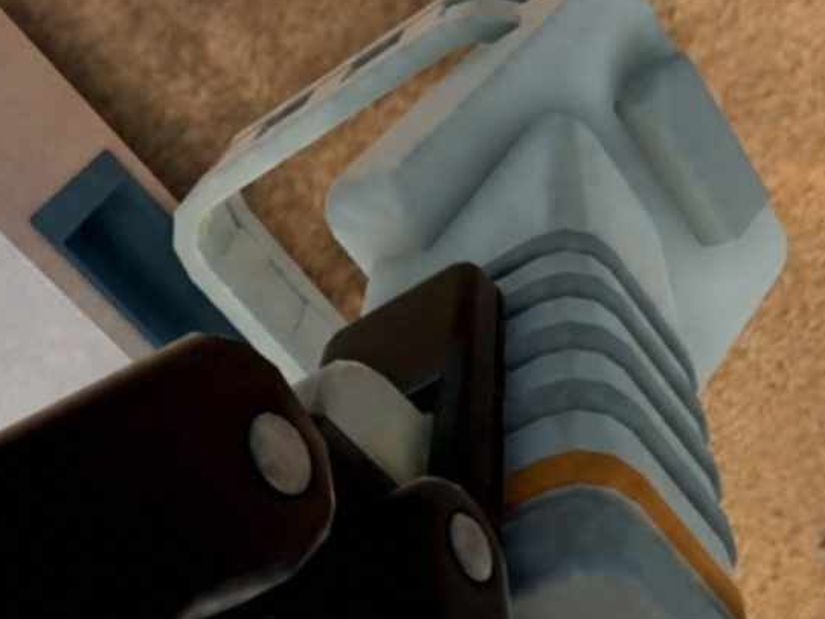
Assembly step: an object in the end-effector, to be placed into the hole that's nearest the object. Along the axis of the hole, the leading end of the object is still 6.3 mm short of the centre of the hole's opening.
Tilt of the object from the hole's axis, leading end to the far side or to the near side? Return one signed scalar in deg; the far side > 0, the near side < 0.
-1.3
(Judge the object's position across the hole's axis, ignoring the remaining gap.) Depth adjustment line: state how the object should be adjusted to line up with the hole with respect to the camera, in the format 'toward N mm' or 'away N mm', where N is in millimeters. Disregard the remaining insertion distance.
toward 9.7 mm
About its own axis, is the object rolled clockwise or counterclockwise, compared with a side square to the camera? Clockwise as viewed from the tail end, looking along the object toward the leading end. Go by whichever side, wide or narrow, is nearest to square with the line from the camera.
Counterclockwise
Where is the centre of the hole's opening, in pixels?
(243, 361)
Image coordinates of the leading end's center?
(298, 343)
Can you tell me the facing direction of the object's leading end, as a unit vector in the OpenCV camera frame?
[-0.84, 0.46, 0.29]
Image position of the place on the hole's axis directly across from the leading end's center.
(268, 347)
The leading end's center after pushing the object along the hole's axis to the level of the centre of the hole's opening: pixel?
(274, 356)
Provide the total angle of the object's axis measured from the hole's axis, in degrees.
1.3
